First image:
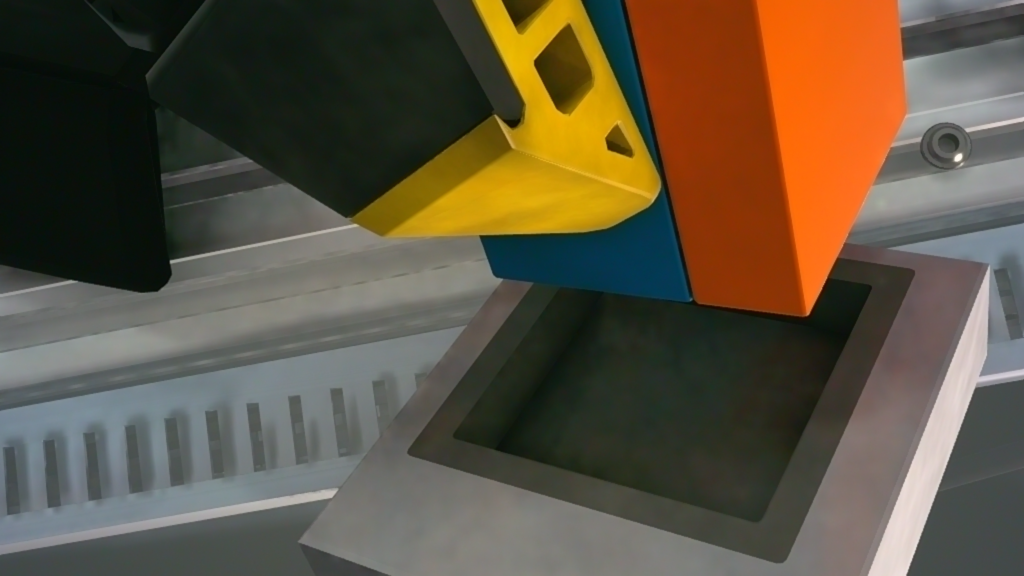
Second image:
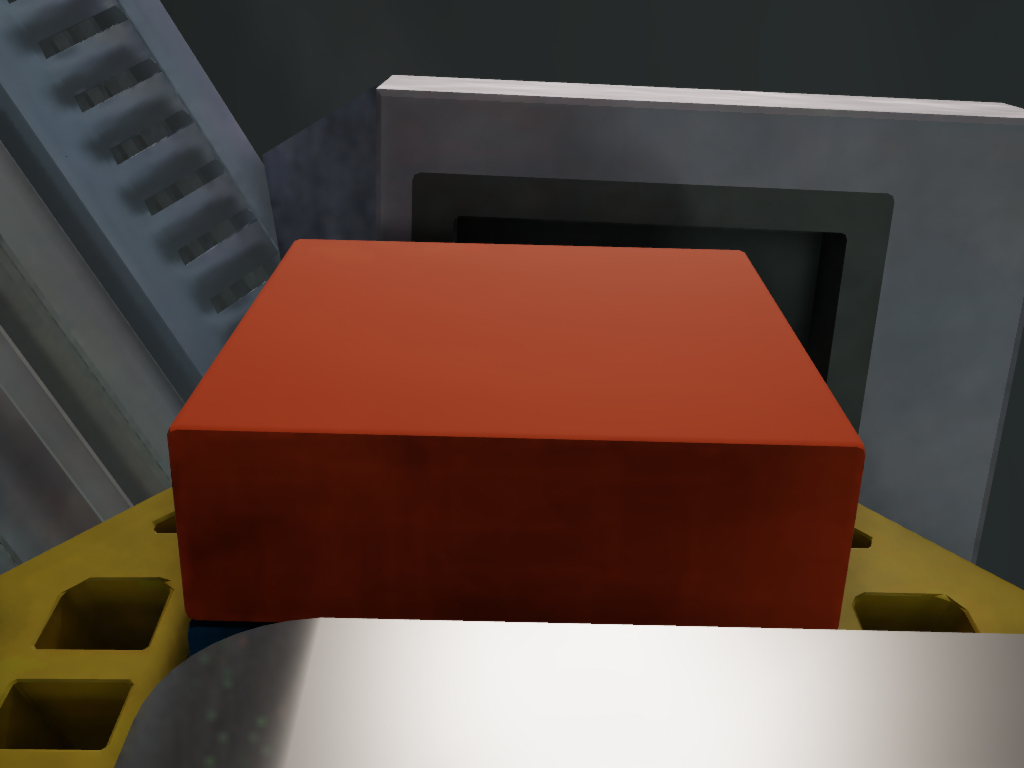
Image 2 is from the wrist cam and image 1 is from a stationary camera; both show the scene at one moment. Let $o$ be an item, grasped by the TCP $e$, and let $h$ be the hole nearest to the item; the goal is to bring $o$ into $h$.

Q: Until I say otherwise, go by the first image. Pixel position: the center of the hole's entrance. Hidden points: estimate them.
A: (664, 360)
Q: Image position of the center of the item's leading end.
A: (703, 195)
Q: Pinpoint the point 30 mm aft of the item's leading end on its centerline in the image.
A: (670, 41)
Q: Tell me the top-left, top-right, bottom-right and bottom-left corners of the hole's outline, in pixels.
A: (594, 239), (873, 285), (759, 523), (450, 437)
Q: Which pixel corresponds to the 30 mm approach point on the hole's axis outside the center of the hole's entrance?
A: (638, 226)
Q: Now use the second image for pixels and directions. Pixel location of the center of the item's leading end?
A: (514, 446)
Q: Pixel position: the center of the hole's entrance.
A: (635, 408)
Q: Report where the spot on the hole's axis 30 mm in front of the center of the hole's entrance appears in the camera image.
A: (657, 492)
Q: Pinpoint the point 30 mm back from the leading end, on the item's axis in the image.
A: (511, 566)
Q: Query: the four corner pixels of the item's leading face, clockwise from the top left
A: (293, 236), (746, 248), (706, 628), (312, 618)
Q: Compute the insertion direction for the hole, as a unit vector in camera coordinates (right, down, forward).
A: [0.01, -0.34, 0.94]
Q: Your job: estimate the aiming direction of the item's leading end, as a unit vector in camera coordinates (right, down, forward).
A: [0.01, -0.39, 0.92]
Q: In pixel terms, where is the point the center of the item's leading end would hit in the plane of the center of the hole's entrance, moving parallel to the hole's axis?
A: (514, 386)
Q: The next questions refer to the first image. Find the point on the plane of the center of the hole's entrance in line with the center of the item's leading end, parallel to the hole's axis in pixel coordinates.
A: (718, 296)
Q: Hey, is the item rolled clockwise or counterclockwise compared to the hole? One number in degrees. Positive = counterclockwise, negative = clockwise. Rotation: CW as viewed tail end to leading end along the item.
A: 1
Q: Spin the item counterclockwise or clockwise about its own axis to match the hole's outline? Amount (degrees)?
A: Clockwise, 1 degree
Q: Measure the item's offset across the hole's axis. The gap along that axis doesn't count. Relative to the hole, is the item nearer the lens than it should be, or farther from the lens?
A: Farther
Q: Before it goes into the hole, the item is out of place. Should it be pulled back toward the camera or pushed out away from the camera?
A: Pulled back
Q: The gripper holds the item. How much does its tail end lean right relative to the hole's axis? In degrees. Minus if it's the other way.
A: -3
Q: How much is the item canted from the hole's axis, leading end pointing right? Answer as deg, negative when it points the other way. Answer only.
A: 3
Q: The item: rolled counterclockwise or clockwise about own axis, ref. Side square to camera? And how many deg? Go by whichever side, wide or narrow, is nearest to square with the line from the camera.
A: Clockwise, 28 degrees
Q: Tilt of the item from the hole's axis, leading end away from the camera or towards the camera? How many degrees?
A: Towards, 2 degrees
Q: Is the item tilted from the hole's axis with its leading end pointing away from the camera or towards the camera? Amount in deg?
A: Towards, 2 degrees
